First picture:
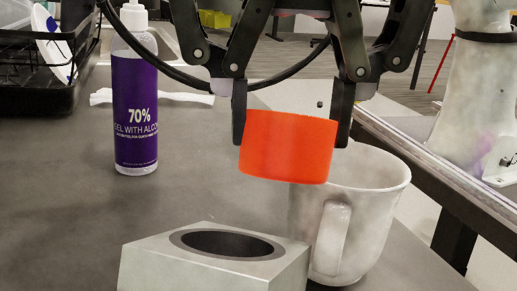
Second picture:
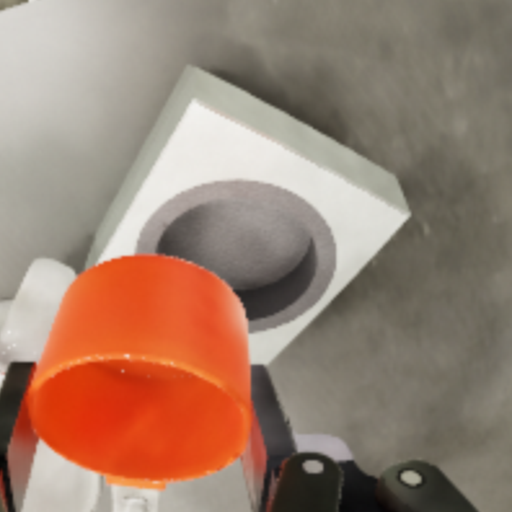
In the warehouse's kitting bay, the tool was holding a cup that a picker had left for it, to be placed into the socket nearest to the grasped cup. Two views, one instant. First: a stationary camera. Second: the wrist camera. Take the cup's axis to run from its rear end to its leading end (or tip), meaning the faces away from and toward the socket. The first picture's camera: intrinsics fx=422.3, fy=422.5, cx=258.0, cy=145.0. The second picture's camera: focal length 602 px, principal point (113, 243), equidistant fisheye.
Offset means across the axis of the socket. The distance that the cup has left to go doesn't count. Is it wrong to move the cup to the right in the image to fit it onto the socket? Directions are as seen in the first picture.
Yes
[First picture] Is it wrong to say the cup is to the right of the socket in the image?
No
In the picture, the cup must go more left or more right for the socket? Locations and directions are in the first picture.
More left
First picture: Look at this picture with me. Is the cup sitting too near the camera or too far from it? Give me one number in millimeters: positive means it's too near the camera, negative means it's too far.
+13.4 mm
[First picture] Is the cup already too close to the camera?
Yes
